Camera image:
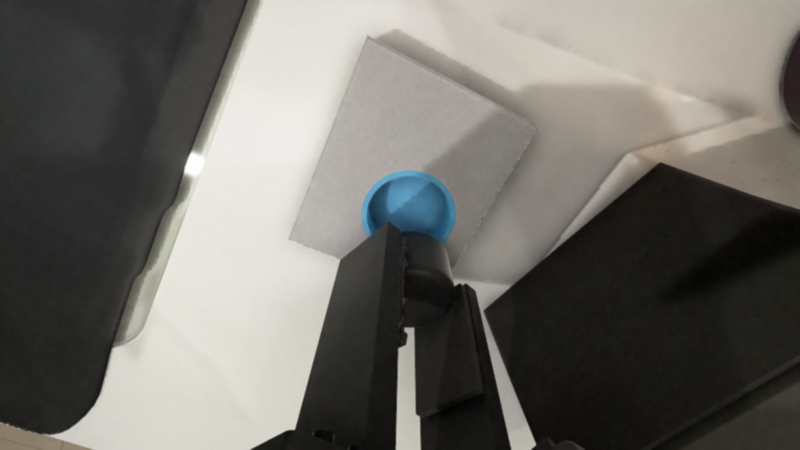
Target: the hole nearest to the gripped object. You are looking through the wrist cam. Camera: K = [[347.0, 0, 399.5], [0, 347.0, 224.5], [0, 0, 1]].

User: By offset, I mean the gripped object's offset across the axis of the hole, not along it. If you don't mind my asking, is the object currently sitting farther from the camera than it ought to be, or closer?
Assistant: farther
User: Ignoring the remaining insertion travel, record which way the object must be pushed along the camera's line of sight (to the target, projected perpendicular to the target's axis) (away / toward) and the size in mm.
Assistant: Toward, 18.2 mm
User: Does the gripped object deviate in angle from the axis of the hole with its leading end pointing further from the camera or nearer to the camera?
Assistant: nearer
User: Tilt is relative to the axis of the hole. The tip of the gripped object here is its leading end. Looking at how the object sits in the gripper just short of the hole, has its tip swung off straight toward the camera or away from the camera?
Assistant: Its tip has swung 12° toward the camera.
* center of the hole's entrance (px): (408, 216)
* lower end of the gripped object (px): (409, 261)
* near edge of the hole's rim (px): (404, 176)
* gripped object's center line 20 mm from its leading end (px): (411, 295)
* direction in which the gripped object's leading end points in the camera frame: [-0.03, -0.57, 0.82]
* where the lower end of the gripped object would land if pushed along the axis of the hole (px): (408, 254)
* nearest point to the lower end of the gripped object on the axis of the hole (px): (409, 223)
